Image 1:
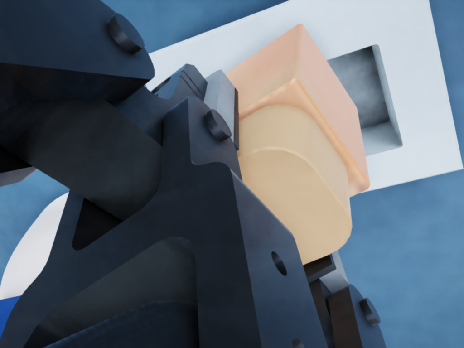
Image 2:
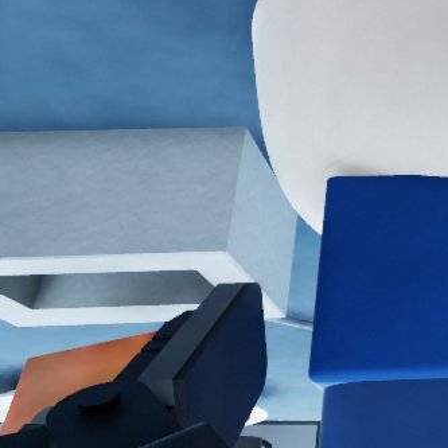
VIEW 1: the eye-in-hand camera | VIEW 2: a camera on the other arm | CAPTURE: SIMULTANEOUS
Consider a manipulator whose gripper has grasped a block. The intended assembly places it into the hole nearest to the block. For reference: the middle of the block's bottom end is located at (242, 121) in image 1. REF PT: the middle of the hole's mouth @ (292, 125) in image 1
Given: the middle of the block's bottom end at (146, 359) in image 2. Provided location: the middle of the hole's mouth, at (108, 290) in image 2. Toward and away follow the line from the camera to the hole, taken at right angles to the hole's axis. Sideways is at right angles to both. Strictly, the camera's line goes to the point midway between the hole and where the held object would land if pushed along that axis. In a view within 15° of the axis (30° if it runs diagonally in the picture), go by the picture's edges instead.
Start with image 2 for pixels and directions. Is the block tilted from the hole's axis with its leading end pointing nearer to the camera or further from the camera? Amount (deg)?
12° further
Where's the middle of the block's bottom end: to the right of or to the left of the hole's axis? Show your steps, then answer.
Leading end at (146, 359), hole at (108, 290)
Gap along the axis ≈ 19.6 mm
Pushed straight in, it lands at (158, 298)
Its miss has a component of 50.8 px to the right
Scale that way ≈ 3.41 px/mm
Offset = 50.8 / 3.41 = 14.9 mm
Final answer: Right
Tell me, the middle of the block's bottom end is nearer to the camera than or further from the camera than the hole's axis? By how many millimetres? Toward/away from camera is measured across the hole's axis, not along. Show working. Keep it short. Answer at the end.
Image 2: leading end at (146, 359), hole at (108, 290)
Image 1: leading end at (242, 121), hole at (292, 125)
Let g be the gap along the axis, d the offset away from image 2's camera, and s the offset to the right in image 2
s ≈ 14.9 mm
In image 2 it looks 20.0 mm out along the axis: 0.96 g + 0.27 d - 0.01 s = 20.0
In image 1 it looks 2.5 mm out along the axis: 0.27 g - 0.96 d + 0.1 s = 2.5
Solving: g = 19.7 mm, d = 4.5 mm
Final answer: 4.5 mm further
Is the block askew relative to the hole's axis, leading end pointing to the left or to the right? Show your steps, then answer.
Leading end at (146, 359)
10 mm back along its center line: (138, 390)
If it were straight, that would be at (140, 392)
The difference has a component of 2.0 px to the left
At about 3.54 px/mm, that's 2.0 / 3.54 = 0.6 mm
Its tail end leans asin(0.6 / 10) = 3° that way, so its leading end points to the right
Final answer: Right
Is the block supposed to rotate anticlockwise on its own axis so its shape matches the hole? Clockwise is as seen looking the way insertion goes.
No
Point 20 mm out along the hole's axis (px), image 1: (288, 142)
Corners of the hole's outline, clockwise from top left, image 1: (188, 105), (378, 43), (403, 146), (222, 193)
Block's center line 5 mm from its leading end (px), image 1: (240, 129)
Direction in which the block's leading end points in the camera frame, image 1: [0.15, -0.56, 0.82]
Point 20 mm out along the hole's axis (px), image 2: (93, 354)
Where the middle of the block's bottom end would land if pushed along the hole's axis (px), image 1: (252, 107)
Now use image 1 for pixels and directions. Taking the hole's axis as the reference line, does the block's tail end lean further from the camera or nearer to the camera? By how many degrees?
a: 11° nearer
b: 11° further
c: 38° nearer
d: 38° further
b
